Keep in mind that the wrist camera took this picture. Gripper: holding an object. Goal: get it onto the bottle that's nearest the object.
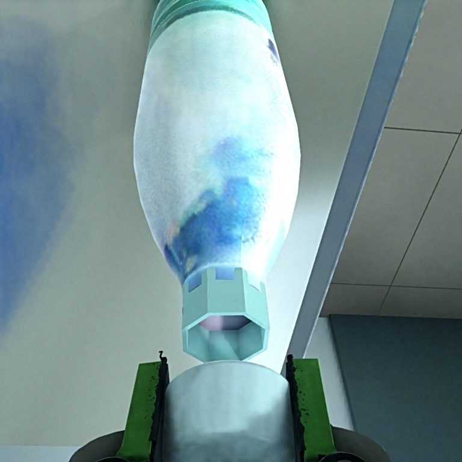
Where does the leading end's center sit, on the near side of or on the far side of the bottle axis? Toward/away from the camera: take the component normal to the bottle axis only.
near side
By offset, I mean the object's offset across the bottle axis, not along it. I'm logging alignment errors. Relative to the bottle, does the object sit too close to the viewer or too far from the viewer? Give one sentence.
It sits too close to the viewer.
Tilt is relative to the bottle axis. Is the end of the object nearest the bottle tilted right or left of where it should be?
right
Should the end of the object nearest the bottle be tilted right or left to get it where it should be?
left
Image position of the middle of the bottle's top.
(225, 339)
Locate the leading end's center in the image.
(229, 394)
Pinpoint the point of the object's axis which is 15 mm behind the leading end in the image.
(229, 447)
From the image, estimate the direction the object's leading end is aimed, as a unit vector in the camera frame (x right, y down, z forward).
[-0.01, -0.68, 0.74]
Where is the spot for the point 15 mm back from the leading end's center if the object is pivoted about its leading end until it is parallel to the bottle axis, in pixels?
(231, 447)
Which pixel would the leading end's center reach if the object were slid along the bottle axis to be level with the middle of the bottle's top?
(225, 322)
